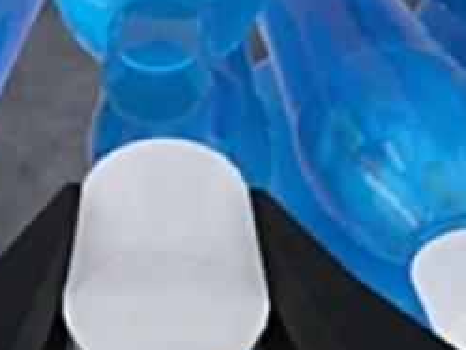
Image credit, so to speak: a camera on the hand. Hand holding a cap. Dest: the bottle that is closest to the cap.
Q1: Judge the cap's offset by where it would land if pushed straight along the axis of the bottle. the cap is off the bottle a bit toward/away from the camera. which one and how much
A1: away, 5.6 mm

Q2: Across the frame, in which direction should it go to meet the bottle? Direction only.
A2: left

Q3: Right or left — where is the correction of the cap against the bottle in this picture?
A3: Left

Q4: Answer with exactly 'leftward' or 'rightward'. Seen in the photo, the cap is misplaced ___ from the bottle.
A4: rightward
